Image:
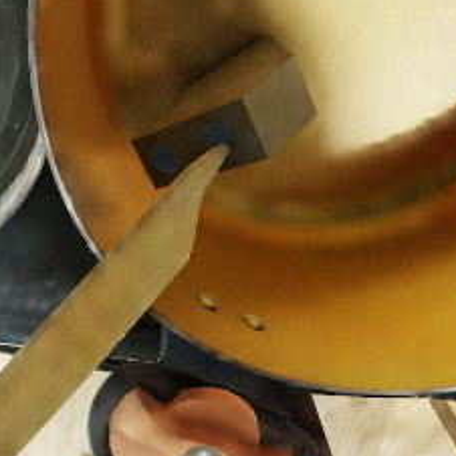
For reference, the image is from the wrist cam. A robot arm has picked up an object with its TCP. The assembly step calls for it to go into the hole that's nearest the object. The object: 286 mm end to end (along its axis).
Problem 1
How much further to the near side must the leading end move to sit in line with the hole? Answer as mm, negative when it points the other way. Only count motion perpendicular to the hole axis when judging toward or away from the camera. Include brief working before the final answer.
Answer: Leading end at (223, 147), hole at (219, 141)
Gap along the axis ≈ 5.1 mm
Pushed straight in, it lands at (231, 140)
Its miss has a component of 9.5 px to the near side
Scale that way ≈ 2.22 px/mm
Offset = 9.5 / 2.22 = 4.3 mm
Answer: -4.3
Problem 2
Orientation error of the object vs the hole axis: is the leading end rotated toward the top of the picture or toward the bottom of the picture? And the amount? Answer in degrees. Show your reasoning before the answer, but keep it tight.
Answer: Leading end at (223, 147)
50 mm back along its center line: (142, 235)
If it were straight, that would be at (136, 220)
The difference has a component of 15.3 px toward the bottom of the picture
At about 3.13 px/mm, that's 15.3 / 3.13 = 4.9 mm
Its rear end leans asin(4.9 / 50) = 6° that way, so its leading end points toward the top of the picture
Answer: up, 6°
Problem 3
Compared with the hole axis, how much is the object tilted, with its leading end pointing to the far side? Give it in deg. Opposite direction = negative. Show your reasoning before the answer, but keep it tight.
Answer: If it were straight, the object would be seen about 42° from end-on
It's seen about 46° from end-on
Its rear end leans 46 - 42 = 4° to the far side, so its leading end points to the near side
Answer: -4
